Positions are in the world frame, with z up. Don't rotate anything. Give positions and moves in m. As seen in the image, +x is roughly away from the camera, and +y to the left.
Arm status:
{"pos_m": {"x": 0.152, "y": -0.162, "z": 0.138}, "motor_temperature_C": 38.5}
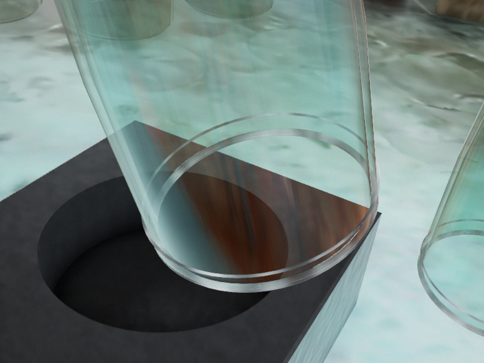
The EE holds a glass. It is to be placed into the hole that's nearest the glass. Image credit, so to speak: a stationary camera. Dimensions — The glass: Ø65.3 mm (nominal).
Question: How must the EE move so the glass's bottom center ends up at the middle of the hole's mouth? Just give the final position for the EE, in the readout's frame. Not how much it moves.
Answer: {"x": 0.146, "y": -0.136, "z": 0.127}

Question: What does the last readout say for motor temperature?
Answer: 38.5 C
